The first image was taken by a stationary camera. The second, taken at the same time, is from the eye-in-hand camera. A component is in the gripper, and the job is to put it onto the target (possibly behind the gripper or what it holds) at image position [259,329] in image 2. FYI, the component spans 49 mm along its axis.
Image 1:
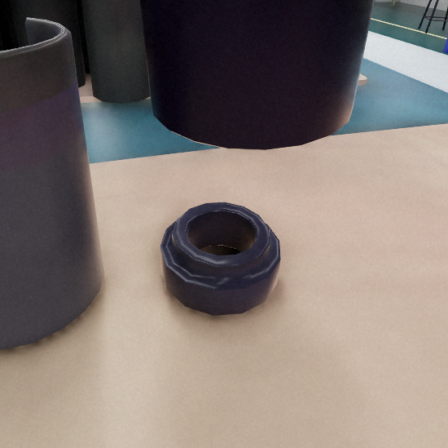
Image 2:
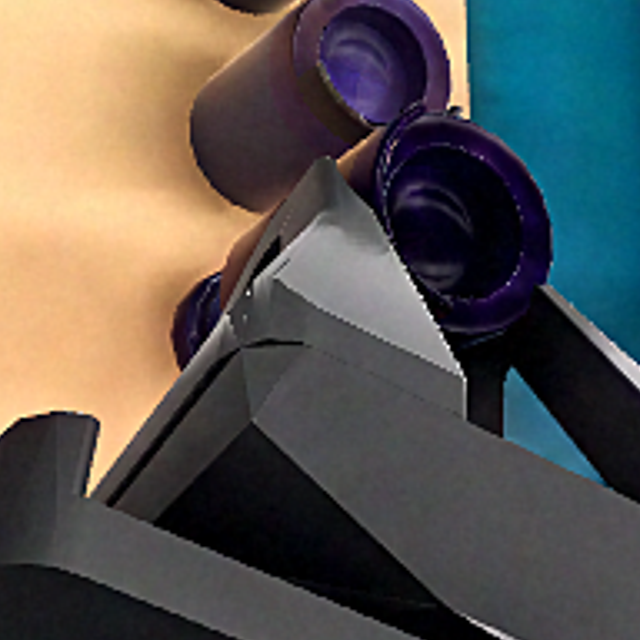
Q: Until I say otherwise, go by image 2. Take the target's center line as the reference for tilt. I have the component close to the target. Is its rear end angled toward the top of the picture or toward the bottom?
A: Top
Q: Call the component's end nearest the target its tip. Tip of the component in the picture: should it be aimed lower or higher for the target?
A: higher
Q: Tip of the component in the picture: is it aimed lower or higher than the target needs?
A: lower
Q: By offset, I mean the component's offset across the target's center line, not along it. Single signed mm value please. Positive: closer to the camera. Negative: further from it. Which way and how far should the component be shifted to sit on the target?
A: -6
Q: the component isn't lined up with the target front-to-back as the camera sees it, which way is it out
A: forward, toward the camera
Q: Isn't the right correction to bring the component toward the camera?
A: No
